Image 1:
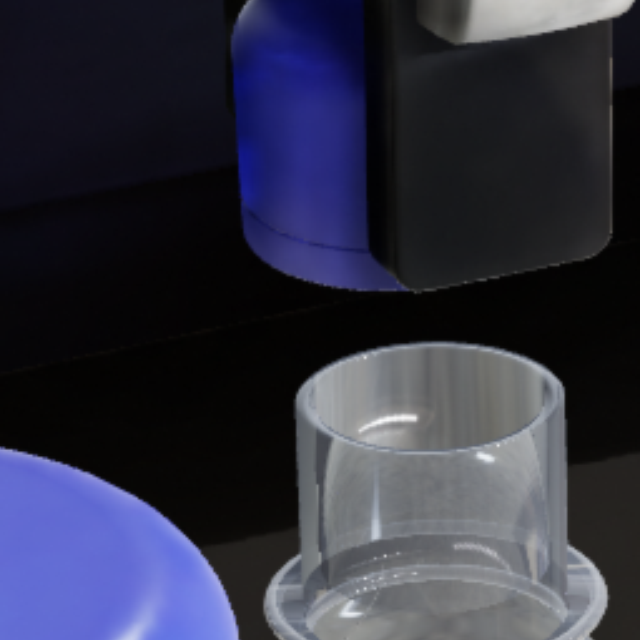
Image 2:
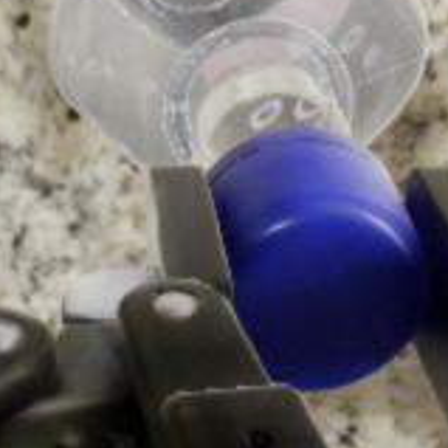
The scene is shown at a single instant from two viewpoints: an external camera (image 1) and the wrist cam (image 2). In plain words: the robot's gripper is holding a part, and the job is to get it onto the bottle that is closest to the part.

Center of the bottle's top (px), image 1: (430, 399)
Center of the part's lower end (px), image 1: (408, 219)
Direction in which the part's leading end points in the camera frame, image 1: [0.05, 0.90, 0.43]
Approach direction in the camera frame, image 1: [0.01, 0.91, 0.41]
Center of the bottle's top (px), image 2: (273, 159)
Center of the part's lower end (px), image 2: (291, 223)
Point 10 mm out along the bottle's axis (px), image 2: (282, 186)
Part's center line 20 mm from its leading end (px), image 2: (315, 299)
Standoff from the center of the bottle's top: 1.89 cm
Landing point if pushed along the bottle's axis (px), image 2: (274, 169)
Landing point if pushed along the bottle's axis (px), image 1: (413, 403)
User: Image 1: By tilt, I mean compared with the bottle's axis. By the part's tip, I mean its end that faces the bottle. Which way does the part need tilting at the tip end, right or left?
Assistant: Left
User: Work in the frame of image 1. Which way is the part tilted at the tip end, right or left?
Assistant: Right
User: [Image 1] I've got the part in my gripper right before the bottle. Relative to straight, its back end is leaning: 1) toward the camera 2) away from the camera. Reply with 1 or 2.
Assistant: 1
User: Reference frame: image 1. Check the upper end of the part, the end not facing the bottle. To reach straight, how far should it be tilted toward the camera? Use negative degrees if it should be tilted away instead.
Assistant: -2°
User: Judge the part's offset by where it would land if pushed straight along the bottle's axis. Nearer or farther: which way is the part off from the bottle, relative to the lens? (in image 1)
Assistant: Nearer
